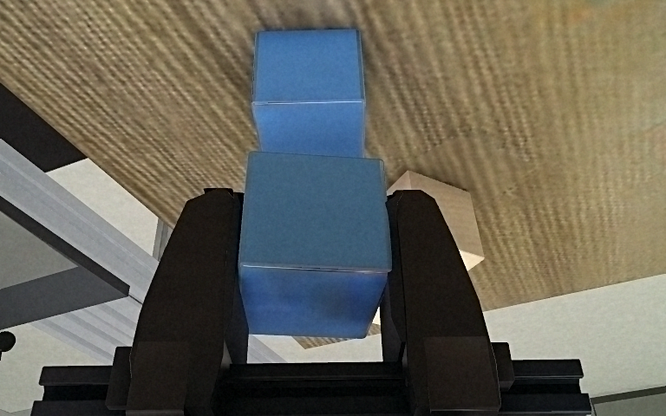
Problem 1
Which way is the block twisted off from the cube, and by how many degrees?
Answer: Clockwise, 7.9°
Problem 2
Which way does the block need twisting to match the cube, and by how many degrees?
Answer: Counterclockwise, 7.9°
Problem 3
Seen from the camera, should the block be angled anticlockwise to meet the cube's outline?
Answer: Yes
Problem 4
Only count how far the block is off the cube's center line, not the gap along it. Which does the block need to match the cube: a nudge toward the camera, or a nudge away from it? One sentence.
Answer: It needs a nudge away from the camera.
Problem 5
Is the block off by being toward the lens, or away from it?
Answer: Toward the lens, 11 mm.
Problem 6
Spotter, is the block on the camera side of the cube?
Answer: Yes
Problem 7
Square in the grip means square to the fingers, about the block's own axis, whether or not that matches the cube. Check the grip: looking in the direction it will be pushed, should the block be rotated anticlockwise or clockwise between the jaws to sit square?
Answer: It should be rotated anticlockwise between the jaws.
